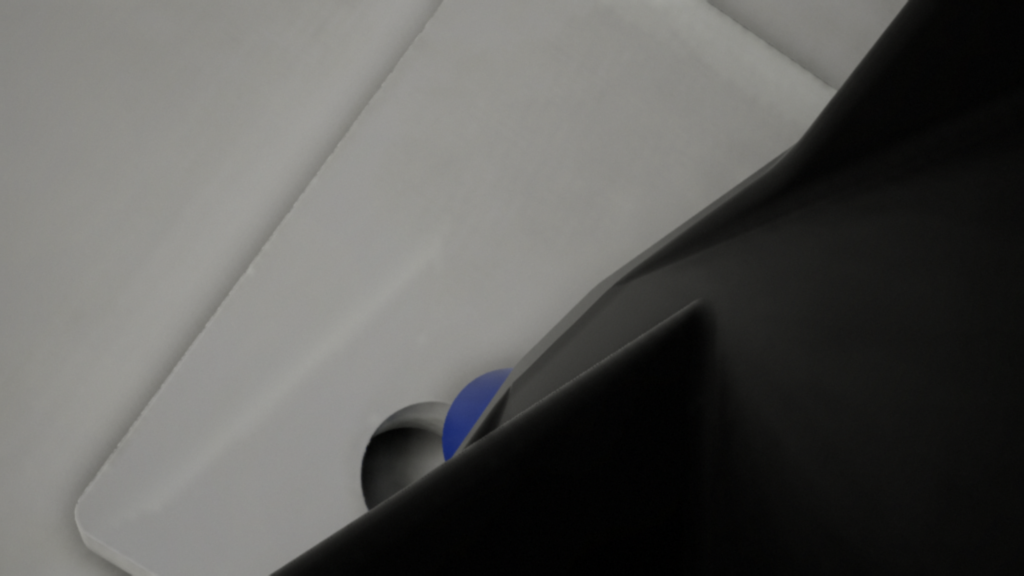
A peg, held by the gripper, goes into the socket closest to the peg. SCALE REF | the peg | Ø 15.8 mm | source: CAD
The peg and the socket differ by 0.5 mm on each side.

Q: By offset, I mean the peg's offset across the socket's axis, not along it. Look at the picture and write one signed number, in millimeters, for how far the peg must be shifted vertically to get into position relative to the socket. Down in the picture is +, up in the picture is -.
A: +3.7 mm
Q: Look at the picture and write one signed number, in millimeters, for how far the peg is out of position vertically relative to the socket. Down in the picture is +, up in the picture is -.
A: -3.7 mm
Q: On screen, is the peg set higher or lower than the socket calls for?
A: higher
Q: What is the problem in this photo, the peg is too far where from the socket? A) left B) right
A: B
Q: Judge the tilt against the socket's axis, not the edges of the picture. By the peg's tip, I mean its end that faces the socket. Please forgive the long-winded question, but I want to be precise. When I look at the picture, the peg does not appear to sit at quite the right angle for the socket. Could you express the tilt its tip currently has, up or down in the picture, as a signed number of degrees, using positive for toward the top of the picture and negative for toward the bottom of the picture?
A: +14°
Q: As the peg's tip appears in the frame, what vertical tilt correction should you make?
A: Tip tilted down
